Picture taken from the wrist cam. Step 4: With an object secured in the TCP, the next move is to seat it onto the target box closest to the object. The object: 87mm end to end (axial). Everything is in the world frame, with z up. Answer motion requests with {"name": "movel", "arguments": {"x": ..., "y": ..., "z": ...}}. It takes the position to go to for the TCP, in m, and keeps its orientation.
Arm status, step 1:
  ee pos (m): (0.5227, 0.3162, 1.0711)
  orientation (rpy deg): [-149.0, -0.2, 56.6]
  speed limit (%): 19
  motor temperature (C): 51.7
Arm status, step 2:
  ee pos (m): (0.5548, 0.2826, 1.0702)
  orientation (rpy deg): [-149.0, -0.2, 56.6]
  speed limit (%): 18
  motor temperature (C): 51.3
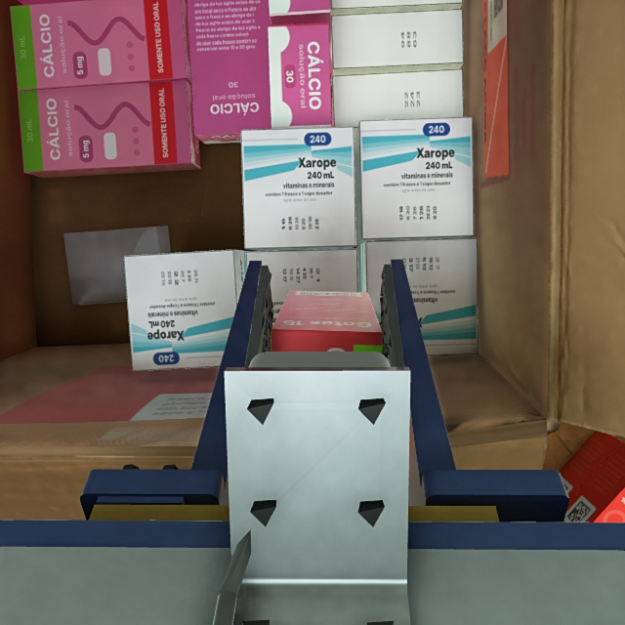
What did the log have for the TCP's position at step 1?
(0.5227, 0.3162, 1.0711)
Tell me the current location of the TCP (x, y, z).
(0.5548, 0.2826, 1.0702)
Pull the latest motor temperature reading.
51.3 C
